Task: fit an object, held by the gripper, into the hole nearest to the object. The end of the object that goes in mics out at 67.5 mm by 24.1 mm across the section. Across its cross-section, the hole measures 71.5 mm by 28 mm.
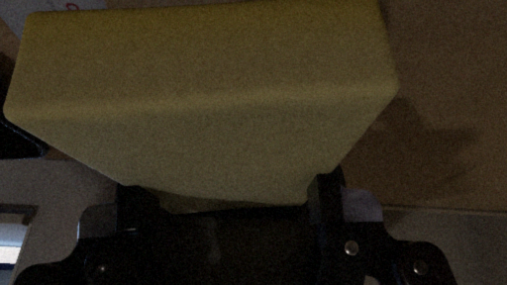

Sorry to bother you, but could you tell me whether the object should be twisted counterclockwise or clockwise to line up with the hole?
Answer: Clockwise

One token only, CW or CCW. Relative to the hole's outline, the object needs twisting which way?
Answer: CW

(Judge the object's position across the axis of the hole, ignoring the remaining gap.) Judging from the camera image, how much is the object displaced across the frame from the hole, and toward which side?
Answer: 3 mm toward the right

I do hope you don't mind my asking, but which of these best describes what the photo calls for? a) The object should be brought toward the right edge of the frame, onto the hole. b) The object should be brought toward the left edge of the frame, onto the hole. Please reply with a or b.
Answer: b

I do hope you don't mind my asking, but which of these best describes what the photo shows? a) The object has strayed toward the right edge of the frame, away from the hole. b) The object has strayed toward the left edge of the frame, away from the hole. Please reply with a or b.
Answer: a

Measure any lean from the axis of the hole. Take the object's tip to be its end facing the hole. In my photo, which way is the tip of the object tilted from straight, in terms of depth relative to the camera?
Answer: Away from the camera
